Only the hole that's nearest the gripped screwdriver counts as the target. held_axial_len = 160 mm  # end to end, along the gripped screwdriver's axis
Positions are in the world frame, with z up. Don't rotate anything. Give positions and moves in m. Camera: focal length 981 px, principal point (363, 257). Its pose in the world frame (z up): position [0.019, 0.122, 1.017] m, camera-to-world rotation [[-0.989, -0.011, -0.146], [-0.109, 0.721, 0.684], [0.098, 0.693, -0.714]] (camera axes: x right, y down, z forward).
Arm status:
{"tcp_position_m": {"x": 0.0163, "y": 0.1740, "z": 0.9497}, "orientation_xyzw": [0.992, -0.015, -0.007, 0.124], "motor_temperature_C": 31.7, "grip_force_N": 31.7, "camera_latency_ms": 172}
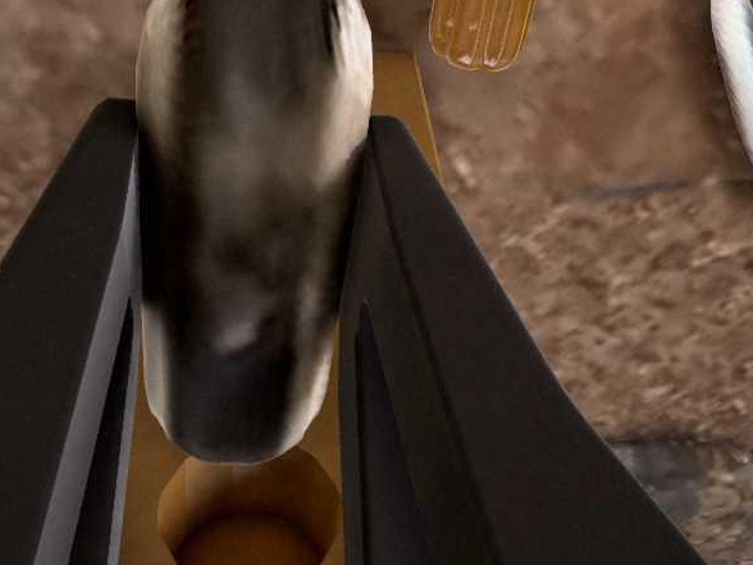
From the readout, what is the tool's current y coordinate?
0.1740 m
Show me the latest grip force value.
31.7 N
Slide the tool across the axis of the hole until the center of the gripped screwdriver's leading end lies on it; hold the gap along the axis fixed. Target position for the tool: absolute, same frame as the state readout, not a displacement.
{"x": 0.0142, "y": 0.1740, "z": 0.9503}
